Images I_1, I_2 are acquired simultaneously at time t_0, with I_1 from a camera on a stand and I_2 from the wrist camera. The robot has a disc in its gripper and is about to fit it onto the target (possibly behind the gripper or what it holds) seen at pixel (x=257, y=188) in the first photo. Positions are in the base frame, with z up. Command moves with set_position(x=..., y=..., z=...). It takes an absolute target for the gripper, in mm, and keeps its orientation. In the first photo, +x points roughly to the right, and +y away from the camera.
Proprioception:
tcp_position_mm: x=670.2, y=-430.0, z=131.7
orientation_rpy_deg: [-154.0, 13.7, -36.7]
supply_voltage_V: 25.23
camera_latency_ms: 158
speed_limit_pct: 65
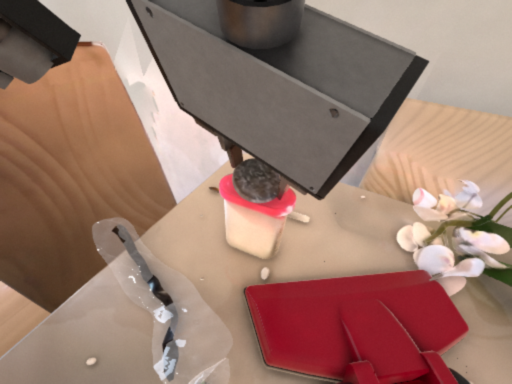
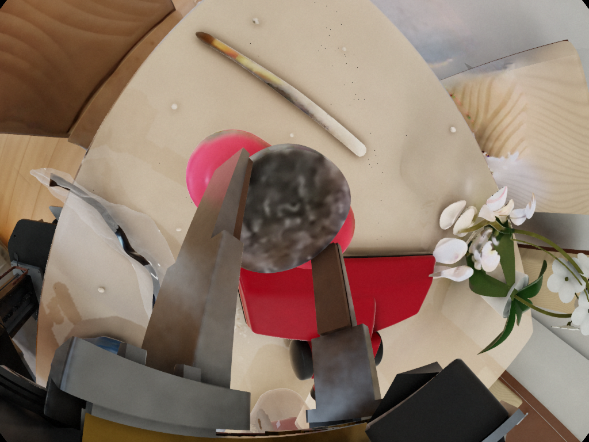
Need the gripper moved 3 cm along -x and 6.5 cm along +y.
set_position(x=640.2, y=-365.0, z=131.7)
